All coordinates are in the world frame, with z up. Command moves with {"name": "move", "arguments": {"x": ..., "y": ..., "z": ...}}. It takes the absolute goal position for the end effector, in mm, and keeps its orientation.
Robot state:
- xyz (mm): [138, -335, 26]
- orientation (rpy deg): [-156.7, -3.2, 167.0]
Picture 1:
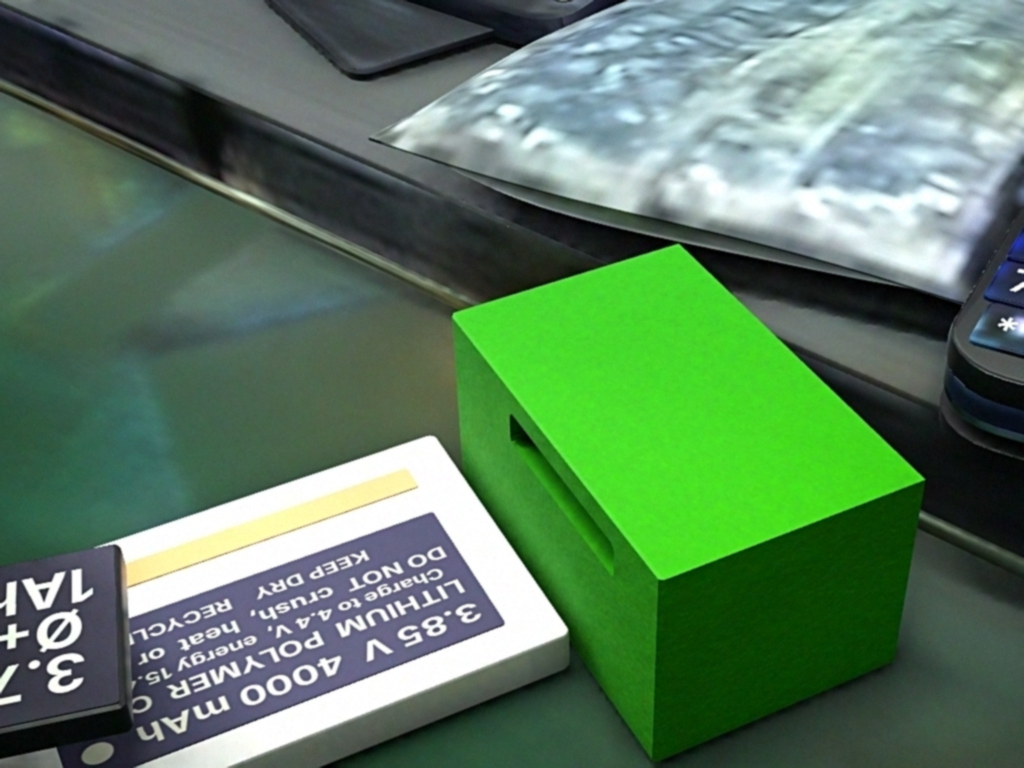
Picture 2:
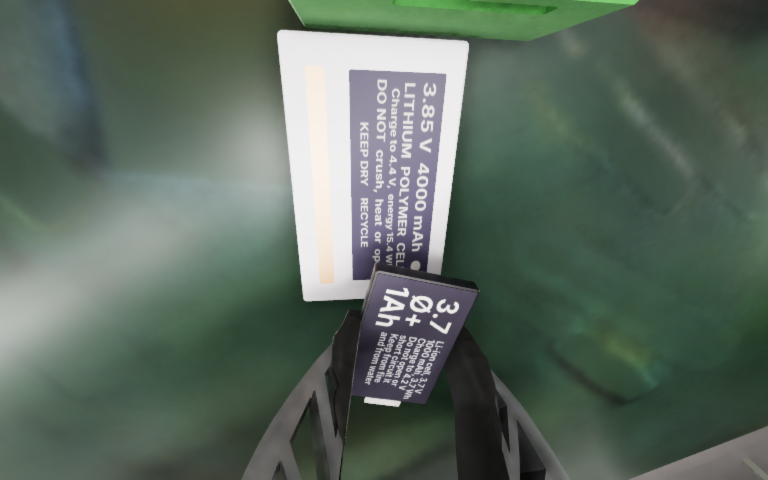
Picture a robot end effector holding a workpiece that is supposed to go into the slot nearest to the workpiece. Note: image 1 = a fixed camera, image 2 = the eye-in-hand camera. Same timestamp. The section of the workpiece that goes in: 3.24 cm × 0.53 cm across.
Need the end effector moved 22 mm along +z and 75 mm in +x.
{"name": "move", "arguments": {"x": 213, "y": -335, "z": 48}}
